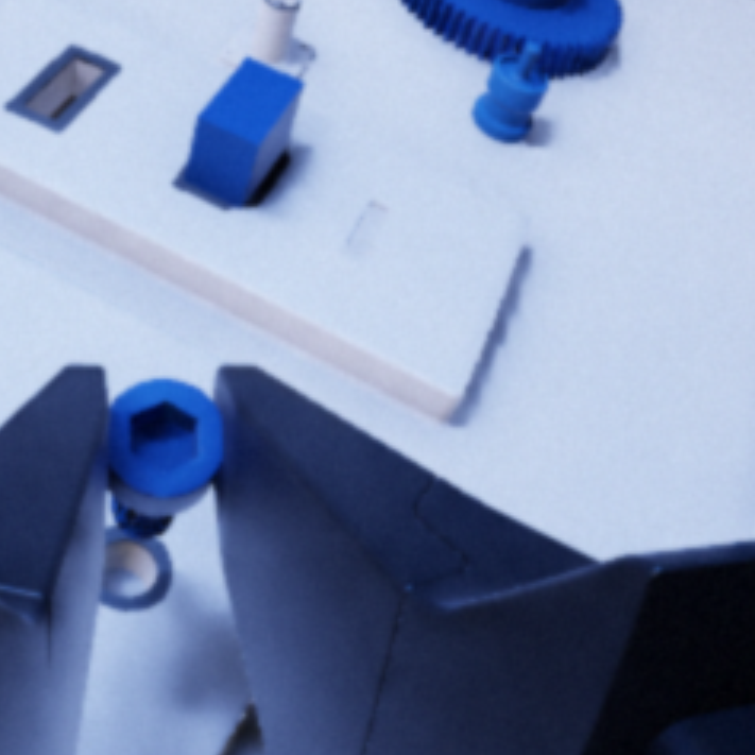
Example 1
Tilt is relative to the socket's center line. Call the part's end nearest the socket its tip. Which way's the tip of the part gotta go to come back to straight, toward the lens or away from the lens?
Toward
